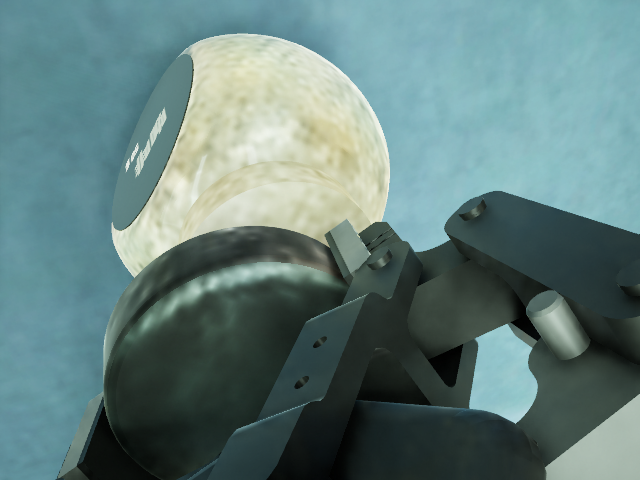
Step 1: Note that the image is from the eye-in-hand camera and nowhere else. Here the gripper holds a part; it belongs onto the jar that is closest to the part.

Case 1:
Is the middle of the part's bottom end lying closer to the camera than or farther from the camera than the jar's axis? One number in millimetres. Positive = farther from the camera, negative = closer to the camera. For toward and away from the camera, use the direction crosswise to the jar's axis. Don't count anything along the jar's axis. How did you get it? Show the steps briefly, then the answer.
Leading end at (243, 346), jar at (282, 273)
Gap along the axis ≈ 21.6 mm
Pushed straight on, it lands at (229, 295)
Its miss has a component of 4.7 px farther from the camera
Scale that way ≈ 3.07 px/mm
Offset = 4.7 / 3.07 = 1.5 mm
So: 1.5

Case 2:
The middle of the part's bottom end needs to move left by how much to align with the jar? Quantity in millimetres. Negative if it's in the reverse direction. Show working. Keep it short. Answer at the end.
Leading end at (243, 346), jar at (282, 273)
Gap along the axis ≈ 21.6 mm
Pushed straight on, it lands at (229, 295)
Its miss has a component of 56.7 px left
Scale that way ≈ 3.79 px/mm
Offset = 56.7 / 3.79 = 15.0 mm
So: -15.0
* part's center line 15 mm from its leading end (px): (253, 384)
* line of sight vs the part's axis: 36°
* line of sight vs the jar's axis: 35°
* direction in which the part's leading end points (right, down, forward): [-0.25, -0.45, 0.86]
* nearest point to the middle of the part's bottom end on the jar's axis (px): (300, 321)
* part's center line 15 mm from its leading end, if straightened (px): (254, 387)
